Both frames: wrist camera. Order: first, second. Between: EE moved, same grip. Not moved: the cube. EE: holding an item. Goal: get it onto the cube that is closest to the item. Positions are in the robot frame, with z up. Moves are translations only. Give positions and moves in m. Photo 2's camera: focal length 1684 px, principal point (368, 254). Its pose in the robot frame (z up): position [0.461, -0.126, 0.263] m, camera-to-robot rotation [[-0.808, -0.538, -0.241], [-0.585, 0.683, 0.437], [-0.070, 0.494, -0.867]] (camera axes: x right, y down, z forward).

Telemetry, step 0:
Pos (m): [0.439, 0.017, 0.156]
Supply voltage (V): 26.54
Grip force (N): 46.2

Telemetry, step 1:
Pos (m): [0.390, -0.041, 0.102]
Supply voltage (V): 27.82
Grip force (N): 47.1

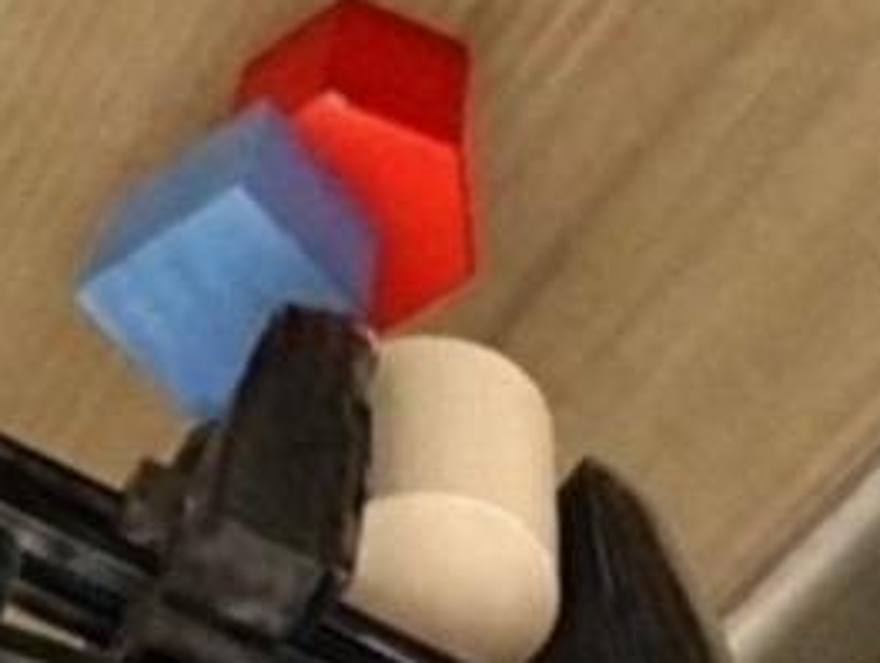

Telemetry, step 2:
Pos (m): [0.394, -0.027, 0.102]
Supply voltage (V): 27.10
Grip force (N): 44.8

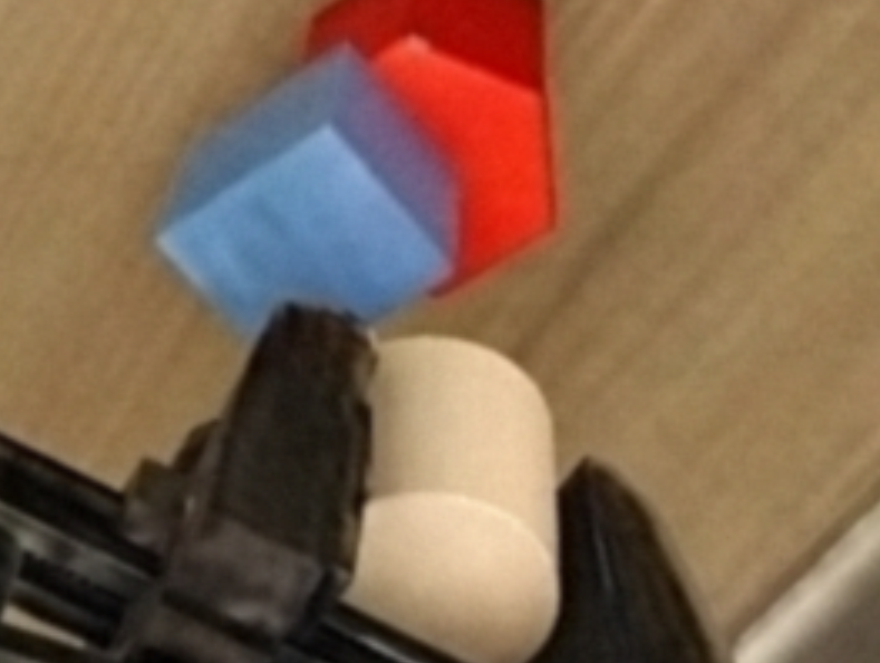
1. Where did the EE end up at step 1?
[0.390, -0.041, 0.102]

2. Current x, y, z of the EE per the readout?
[0.394, -0.027, 0.102]

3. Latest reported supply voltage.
27.10 V

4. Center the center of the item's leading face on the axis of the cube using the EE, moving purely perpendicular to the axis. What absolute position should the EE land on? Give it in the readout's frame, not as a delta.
[0.413, -0.023, 0.102]
